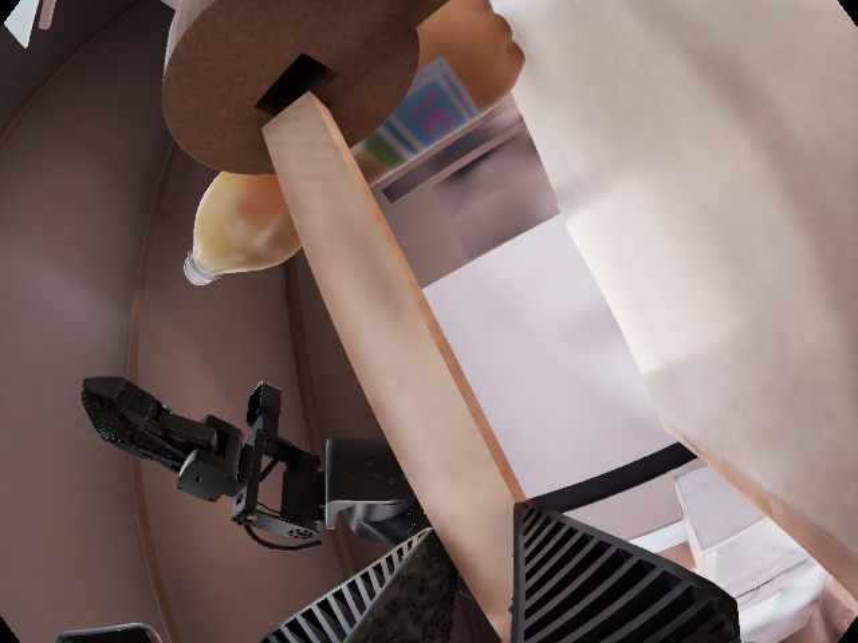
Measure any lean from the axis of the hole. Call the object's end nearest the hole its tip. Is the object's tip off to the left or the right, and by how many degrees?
The left, 3°

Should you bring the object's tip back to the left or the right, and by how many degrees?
The right, 3°

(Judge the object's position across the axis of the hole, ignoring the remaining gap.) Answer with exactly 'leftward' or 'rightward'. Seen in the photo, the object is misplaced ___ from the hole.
leftward

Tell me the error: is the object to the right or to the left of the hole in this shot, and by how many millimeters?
To the left, 3.0 millimeters

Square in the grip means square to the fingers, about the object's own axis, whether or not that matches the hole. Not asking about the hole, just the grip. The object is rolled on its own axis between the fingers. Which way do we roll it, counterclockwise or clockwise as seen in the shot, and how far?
Counterclockwise, 8°

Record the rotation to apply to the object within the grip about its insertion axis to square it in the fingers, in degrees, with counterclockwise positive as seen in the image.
+8°

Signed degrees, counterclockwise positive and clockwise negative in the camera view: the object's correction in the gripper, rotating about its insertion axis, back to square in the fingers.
8°

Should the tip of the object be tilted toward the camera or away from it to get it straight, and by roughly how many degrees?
Toward the camera, 2°

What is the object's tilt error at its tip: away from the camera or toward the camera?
The tip is off by 2° away from the camera.

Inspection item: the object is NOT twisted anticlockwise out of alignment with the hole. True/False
True

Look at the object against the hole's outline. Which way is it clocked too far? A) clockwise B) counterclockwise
A

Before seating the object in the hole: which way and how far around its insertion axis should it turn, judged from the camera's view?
counterclockwise 14°

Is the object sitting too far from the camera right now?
Yes

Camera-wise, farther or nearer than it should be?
Farther
